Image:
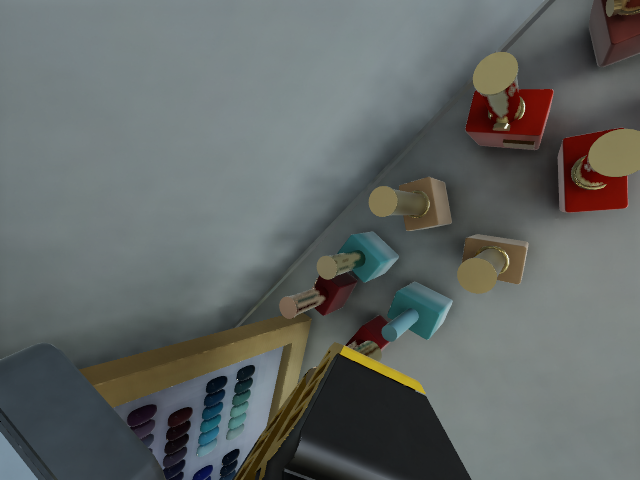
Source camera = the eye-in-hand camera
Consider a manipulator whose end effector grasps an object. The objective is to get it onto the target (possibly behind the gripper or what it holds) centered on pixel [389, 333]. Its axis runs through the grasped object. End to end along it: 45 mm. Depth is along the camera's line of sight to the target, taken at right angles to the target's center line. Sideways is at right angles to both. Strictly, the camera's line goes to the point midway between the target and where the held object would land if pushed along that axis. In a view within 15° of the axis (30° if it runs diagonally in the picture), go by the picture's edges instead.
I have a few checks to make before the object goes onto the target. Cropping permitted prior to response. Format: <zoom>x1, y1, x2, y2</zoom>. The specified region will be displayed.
<zoom>340, 290, 440, 390</zoom>
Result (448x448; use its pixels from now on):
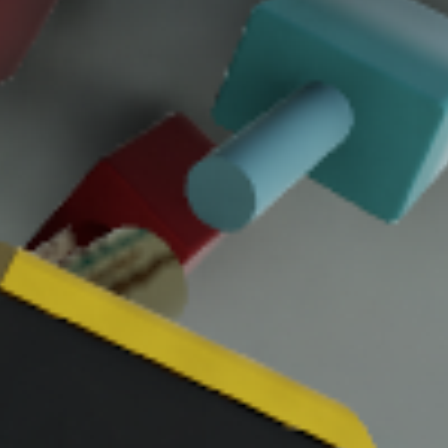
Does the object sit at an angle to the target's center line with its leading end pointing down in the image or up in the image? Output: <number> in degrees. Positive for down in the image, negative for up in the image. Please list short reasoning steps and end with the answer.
Leading end at (139, 280)
10 mm back along its center line: (96, 307)
If it were straight, that would be at (100, 312)
The difference has a component of 6.4 px up in the image
At about 9.51 px/mm, that's 6.4 / 9.51 = 0.7 mm
Its tail end leans asin(0.7 / 10) = 4° that way, so its leading end points down in the image
So: +4
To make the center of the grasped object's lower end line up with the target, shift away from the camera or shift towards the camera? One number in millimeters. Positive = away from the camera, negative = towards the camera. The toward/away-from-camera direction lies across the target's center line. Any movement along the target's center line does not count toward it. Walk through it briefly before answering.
Leading end at (139, 280), target at (220, 194)
Gap along the axis ≈ 13.4 mm
Pushed straight on, it lands at (185, 241)
Its miss has a component of 56.7 px away from the camera
Scale that way ≈ 6.82 px/mm
Offset = 56.7 / 6.82 = 8.3 mm
So: -8.3
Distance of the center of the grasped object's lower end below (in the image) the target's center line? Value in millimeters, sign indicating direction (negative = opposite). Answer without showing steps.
+1.7
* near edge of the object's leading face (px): (173, 252)
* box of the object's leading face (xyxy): [93, 226, 187, 334]
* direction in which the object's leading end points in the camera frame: [0.62, -0.02, 0.79]
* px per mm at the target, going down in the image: 8.6
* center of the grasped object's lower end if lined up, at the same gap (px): (175, 230)
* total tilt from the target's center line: 4 degrees
